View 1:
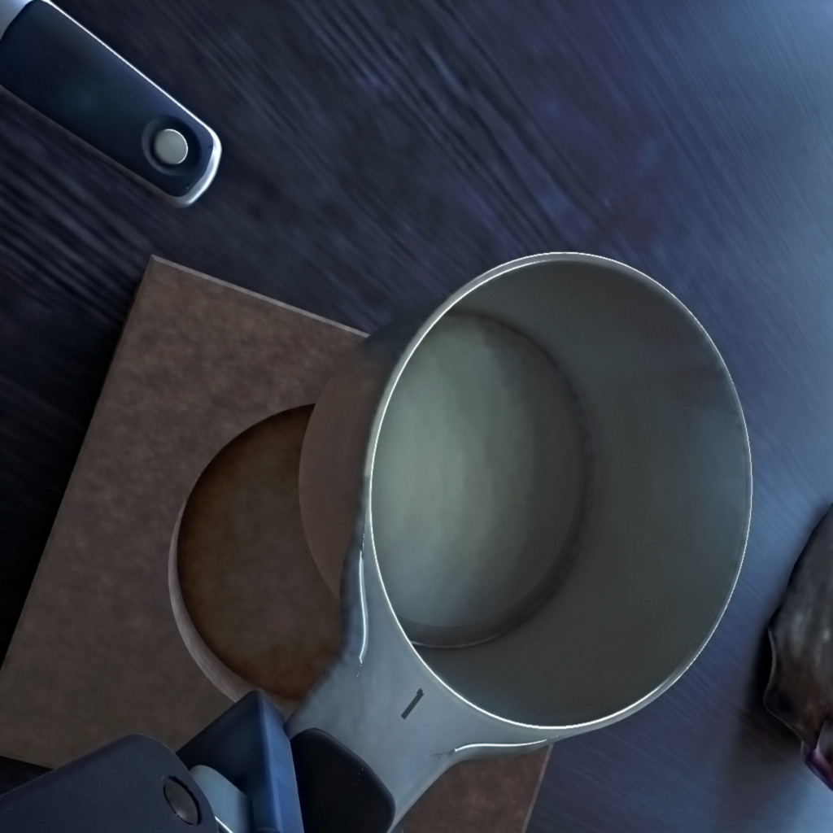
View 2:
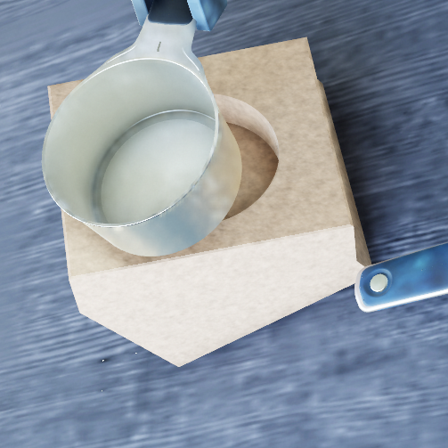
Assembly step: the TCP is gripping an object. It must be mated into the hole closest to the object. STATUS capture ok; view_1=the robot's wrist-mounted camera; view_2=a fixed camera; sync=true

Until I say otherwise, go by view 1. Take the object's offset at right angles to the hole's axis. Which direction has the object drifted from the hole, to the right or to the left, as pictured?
It has drifted to the right.
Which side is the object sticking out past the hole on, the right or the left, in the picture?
right
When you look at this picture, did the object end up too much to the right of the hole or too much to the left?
right
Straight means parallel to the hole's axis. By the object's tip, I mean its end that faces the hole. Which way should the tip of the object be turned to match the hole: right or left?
Right
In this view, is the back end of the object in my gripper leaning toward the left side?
No
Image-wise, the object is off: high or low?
High
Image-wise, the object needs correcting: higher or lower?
Lower
